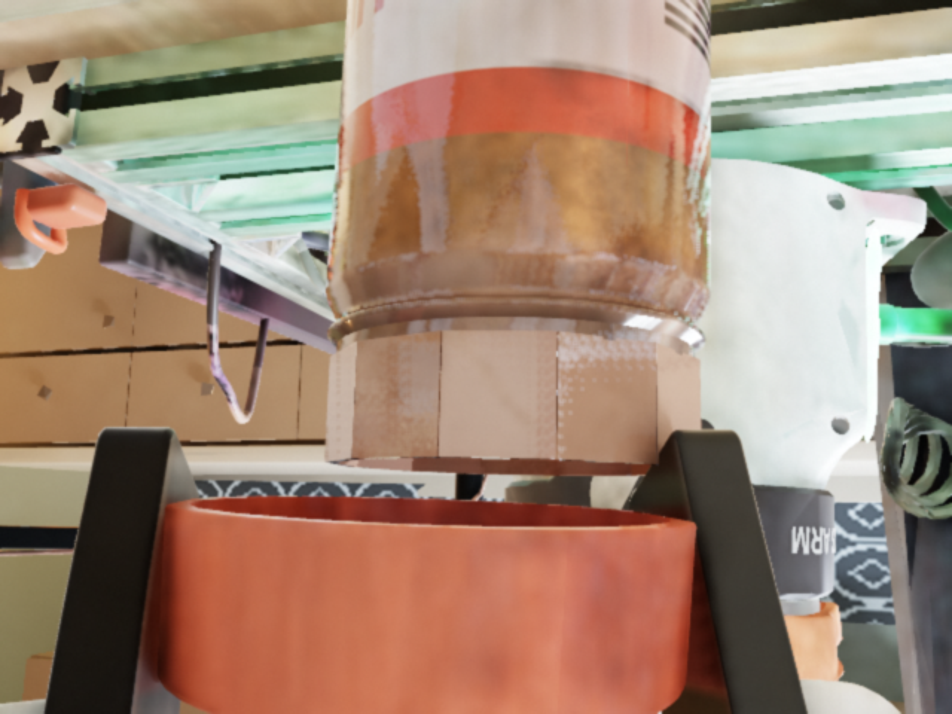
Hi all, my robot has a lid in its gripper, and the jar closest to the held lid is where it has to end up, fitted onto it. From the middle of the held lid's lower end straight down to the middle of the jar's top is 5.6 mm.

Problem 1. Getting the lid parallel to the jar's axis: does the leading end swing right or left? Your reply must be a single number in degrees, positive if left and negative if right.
+0.6

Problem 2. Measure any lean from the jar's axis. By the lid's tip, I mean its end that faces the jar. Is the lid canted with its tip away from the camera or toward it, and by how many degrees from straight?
Tip toward the camera, 3.0°

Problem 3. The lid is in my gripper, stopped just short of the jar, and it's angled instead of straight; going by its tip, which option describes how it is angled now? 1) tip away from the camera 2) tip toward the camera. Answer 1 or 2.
2

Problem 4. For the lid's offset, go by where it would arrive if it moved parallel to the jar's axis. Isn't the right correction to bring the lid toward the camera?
No

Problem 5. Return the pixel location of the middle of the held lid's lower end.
(433, 507)

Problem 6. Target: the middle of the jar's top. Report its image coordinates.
(511, 468)

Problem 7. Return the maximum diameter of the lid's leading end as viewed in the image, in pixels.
533 px

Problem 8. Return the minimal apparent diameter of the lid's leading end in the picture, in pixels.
31 px

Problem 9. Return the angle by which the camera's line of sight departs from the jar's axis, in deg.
87.5°

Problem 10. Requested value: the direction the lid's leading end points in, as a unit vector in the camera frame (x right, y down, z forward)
[0.04, -0.99, 0.11]

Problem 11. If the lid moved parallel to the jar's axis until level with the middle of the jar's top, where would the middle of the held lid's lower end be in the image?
(434, 457)

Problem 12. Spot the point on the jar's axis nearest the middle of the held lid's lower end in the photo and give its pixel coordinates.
(511, 509)

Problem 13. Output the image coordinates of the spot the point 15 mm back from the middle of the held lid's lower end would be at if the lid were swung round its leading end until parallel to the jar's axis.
(428, 648)
